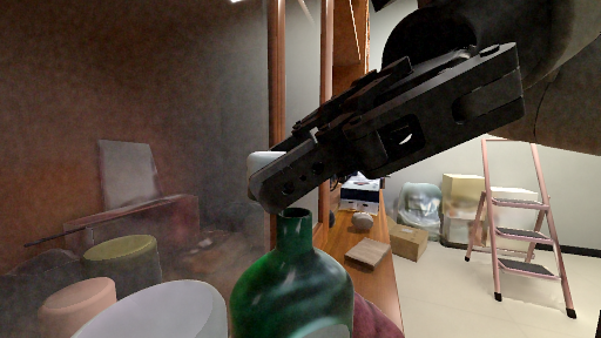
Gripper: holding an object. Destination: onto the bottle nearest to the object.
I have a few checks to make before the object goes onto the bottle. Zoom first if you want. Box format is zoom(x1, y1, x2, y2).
zoom(210, 130, 330, 250)
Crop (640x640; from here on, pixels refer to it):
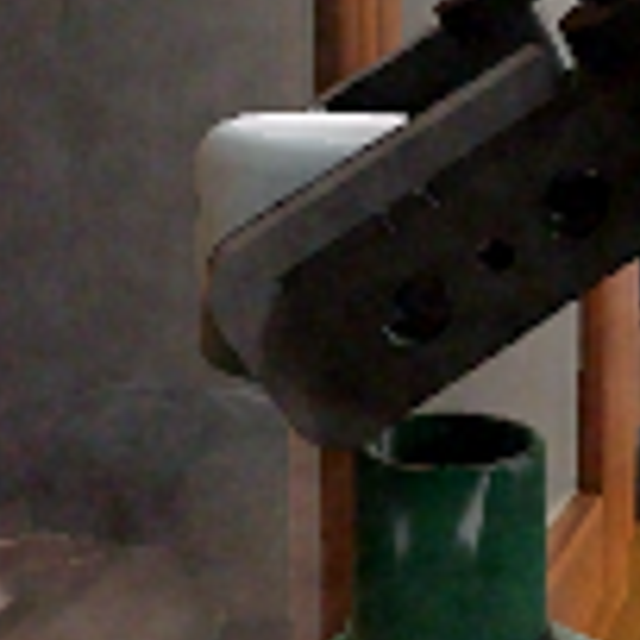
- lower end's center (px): [343, 341]
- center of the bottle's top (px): [449, 440]
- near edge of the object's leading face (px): [335, 392]
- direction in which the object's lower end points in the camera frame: [-0.05, 0.98, 0.19]
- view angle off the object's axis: 72°
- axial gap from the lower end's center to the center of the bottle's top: 0.0125 m
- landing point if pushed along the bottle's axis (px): [344, 450]
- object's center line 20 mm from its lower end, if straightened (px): [341, 160]
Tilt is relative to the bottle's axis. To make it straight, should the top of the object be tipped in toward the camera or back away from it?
It should be tipped 5 degrees back away from the camera.
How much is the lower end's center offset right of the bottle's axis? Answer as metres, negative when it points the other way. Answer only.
-0.0119
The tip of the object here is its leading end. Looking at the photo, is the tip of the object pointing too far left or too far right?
It's pointing too far left.
